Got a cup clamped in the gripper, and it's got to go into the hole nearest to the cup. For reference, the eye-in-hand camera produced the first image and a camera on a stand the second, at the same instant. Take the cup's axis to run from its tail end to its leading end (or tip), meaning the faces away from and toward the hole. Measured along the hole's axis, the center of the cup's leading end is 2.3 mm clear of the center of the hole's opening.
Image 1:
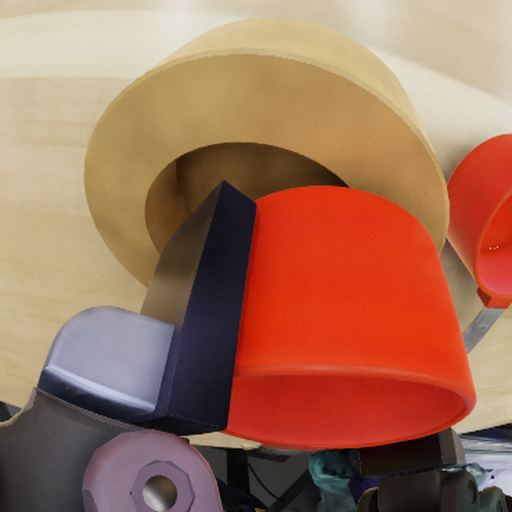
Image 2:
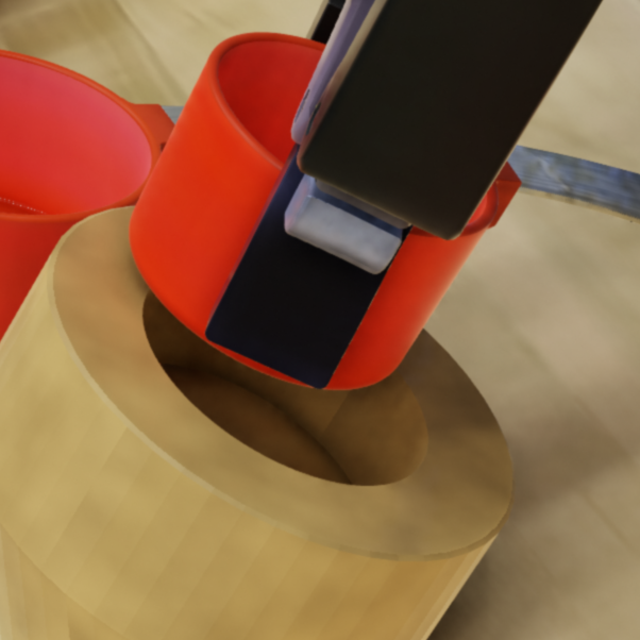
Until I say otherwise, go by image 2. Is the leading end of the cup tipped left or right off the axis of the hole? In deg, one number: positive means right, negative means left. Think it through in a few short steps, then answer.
Leading end at (259, 298)
10 mm back along its center line: (286, 251)
If it were straight, that would be at (287, 253)
The difference has a component of 1.4 px left
At about 6.07 px/mm, that's 1.4 / 6.07 = 0.2 mm
Its tail end leans asin(0.2 / 10) = 1° that way, so its leading end points right
So: 1
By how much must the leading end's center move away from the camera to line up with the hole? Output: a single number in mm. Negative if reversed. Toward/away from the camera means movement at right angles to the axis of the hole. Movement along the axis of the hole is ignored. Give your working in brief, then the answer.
Image 2: leading end at (259, 298), hole at (286, 374)
Image 1: leading end at (323, 269), hole at (253, 244)
Let g be the gap along the axis, d the offset away from image 2's camera, and s the offset to the right in image 2
s ≈ -10.4 mm
In image 2 it looks 8.4 mm out along the axis: 0.87 g + 0.49 d = 8.4
In image 1 it looks 16.7 mm across the axis (right is positive): 0.78 d - 0.63 s = 16.7
Solving: g = 2.3 mm, d = 13.0 mm
So: -13.0
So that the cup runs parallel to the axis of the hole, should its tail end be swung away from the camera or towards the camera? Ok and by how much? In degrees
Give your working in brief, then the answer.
Leading end at (259, 298)
10 mm back along its center line: (286, 251)
If it were straight, that would be at (287, 253)
The difference has a component of 0.4 px away from the camera
At about 2.83 px/mm, that's 0.4 / 2.83 = 0.1 mm
Its tail end leans asin(0.1 / 10) = 1° that way, so its leading end points towards the camera
So: 1° towards
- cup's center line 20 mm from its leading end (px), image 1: (321, 348)
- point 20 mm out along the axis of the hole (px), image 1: (236, 320)
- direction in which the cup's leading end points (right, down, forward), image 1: [0.05, -0.74, 0.67]
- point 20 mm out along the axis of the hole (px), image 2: (344, 282)
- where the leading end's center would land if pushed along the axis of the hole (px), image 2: (253, 308)
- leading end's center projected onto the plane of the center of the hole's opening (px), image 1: (324, 261)
